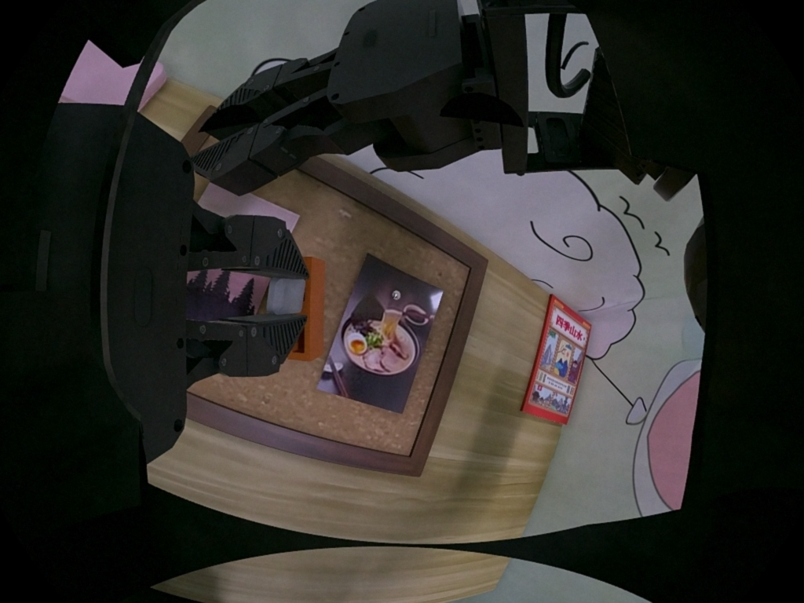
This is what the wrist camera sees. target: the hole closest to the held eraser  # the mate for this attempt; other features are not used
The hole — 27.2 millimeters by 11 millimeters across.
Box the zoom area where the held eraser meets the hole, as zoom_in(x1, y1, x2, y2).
zoom_in(230, 250, 350, 370)
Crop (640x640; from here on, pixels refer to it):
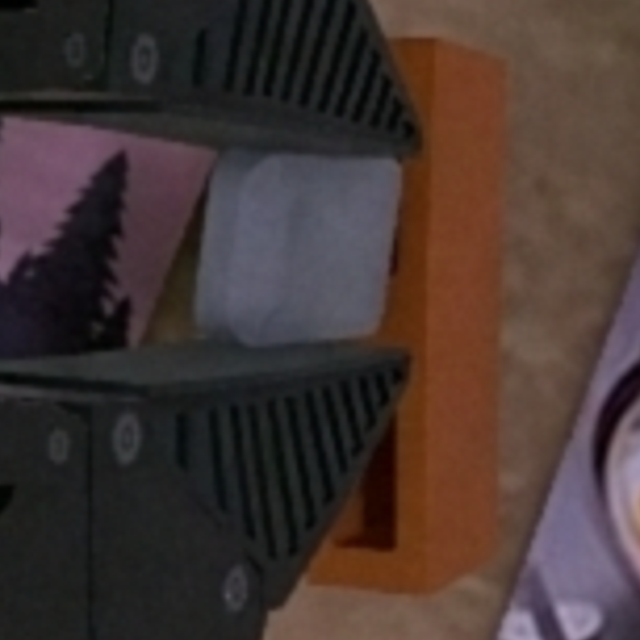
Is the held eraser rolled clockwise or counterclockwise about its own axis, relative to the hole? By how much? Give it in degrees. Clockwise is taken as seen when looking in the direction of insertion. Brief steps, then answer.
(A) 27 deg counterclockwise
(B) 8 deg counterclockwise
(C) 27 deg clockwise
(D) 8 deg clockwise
Across its leading end, its midline runs from (353, 324) to (377, 160)
Matched to the hole, that would run from (364, 325) to (367, 159)
So it's rolled about 8° clockwise
Answer: D
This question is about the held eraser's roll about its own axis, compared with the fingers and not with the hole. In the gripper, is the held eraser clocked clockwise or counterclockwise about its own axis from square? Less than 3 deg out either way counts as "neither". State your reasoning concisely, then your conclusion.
Across its leading end, its midline runs from (353, 324) to (377, 160)
Square in the fingers, that would run from (362, 325) to (368, 159)
So it's rolled about 7° clockwise
Answer: Clockwise
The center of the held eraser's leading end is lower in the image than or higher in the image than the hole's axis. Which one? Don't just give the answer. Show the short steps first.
Leading end at (365, 242), hole at (365, 181)
Gap along the axis ≈ 0.2 mm
Pushed straight in, it lands at (365, 242)
Its miss has a component of 61.3 px toward the bottom of the picture
Scale that way ≈ 6.99 px/mm
Offset = 61.3 / 6.99 = 8.8 mm
Answer: Lower
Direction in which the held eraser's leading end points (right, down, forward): [0.06, -0.03, 1.00]
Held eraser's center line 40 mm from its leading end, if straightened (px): (237, 244)
